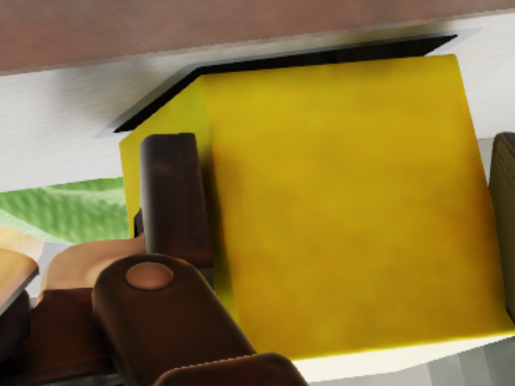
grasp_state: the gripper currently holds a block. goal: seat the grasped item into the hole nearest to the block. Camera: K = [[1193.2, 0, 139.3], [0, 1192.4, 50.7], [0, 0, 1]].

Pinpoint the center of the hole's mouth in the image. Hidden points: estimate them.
(277, 86)
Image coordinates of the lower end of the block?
(279, 99)
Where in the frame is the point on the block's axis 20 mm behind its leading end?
(303, 225)
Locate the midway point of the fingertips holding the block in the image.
(339, 193)
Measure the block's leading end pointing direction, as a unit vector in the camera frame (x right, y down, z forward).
[-0.13, -0.92, 0.38]
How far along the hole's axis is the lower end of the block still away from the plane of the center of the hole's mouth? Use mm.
3 mm
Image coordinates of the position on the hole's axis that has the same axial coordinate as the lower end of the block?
(280, 101)
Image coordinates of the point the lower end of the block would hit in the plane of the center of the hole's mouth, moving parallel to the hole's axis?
(276, 83)
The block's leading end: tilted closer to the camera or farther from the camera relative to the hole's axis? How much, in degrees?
3.6° farther
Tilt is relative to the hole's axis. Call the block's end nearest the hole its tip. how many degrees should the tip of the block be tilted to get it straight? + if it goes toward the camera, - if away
+3.6°
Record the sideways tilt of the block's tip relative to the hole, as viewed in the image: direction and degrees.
Right, 1.5°
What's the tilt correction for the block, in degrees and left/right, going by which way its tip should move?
1.5° left
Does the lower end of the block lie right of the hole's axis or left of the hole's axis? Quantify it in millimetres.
0 mm
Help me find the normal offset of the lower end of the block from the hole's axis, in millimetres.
2
